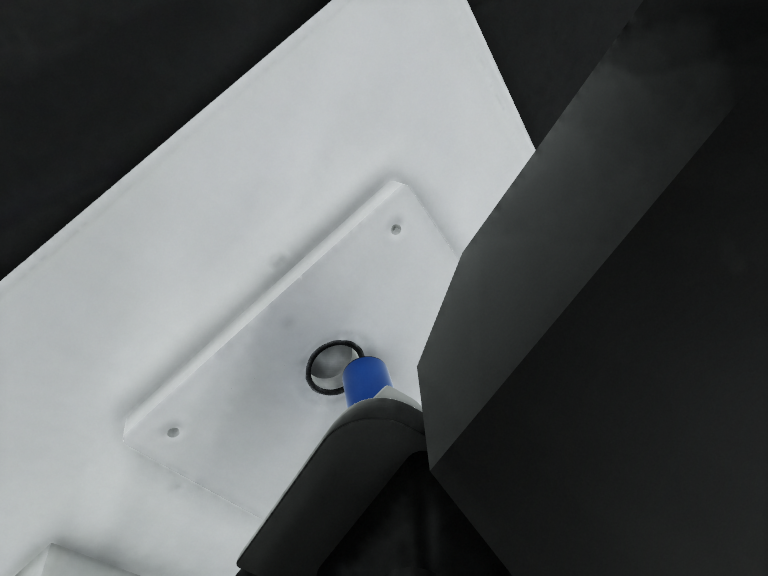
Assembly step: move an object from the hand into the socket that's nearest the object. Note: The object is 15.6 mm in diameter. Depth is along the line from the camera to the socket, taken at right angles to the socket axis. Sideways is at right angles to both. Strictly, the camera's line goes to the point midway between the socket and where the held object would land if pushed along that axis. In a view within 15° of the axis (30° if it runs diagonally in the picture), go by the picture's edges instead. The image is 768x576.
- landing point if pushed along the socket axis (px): (362, 371)
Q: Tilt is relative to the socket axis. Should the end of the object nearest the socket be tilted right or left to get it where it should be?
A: left
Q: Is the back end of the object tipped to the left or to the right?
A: left
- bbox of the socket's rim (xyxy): [310, 345, 360, 390]
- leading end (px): (365, 374)
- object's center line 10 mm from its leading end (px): (369, 394)
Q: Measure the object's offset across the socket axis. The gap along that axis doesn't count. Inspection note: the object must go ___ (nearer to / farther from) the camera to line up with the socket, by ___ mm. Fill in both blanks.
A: Nearer to, 7 mm
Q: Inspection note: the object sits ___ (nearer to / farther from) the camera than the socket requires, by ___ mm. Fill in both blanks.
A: Farther from, 7 mm
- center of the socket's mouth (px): (336, 368)
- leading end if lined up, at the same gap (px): (338, 371)
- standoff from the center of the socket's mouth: 2 mm
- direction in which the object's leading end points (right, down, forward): [-0.19, -0.44, 0.88]
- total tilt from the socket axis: 13 deg
